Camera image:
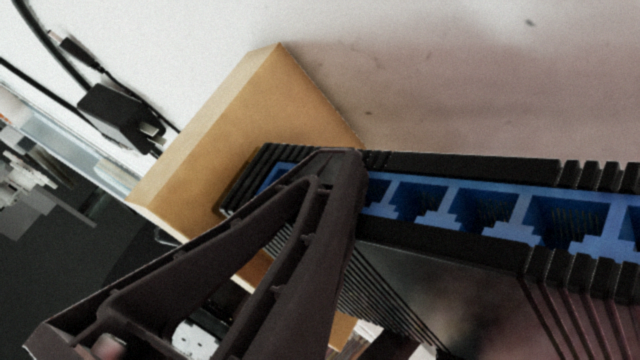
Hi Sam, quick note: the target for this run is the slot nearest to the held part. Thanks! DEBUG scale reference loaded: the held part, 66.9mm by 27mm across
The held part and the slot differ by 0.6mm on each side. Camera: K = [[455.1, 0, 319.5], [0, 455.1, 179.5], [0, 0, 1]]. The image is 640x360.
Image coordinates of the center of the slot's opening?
(296, 232)

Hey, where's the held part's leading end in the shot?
(299, 232)

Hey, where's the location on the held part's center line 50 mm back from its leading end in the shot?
(420, 263)

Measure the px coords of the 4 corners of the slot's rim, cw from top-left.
(258, 144), (364, 250), (330, 309), (208, 210)

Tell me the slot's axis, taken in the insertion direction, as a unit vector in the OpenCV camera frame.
[-0.62, -0.06, 0.78]

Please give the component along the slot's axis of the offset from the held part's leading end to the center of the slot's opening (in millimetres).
9.2 mm

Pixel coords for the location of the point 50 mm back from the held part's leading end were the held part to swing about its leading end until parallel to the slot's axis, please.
(409, 261)

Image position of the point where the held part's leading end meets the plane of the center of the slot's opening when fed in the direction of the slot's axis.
(284, 228)

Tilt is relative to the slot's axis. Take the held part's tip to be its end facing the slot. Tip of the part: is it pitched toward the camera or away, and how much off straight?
Toward, 6°

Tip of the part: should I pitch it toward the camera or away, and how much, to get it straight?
Away, 6°

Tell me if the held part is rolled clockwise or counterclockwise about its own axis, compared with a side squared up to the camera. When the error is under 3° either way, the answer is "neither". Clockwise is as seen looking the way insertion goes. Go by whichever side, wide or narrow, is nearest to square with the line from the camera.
clockwise

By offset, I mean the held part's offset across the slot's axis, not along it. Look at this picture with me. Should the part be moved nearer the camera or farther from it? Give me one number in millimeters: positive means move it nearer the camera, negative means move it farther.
-5.8 mm

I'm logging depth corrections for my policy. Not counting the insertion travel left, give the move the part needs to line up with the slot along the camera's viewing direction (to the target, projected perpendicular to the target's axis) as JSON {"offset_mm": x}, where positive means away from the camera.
{"offset_mm": 5.8}
